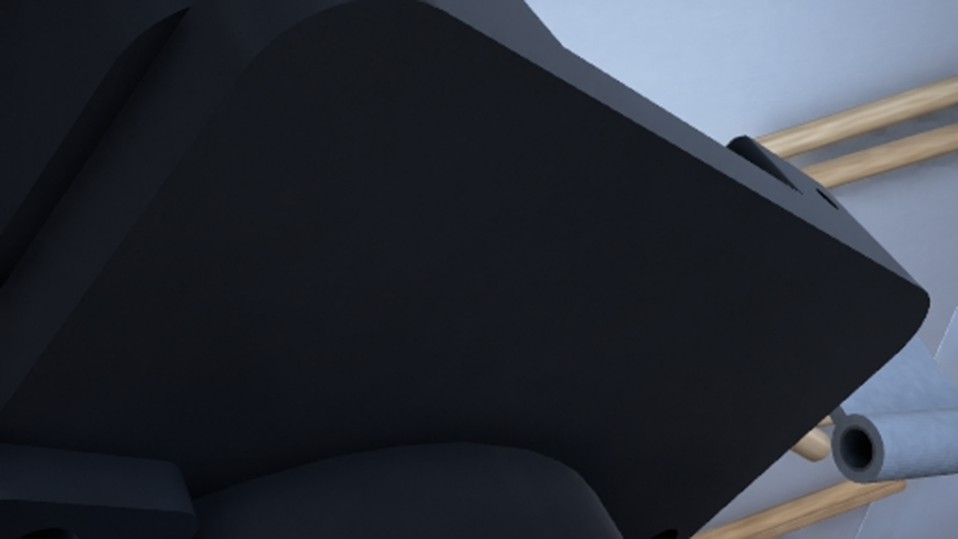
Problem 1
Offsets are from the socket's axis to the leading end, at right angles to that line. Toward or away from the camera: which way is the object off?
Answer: Away from the camera

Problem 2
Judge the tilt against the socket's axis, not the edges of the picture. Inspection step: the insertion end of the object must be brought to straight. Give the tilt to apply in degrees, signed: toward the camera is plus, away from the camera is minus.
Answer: 13°

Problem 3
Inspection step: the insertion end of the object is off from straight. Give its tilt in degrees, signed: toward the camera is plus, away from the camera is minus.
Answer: -13°

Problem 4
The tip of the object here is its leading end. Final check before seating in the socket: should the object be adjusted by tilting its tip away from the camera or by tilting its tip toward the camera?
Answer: It should be adjusted by tilting its tip 13° toward the camera.

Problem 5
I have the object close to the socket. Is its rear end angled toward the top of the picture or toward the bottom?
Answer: Top

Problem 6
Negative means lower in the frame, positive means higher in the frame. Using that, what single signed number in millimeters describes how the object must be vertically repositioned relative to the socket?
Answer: -1 mm
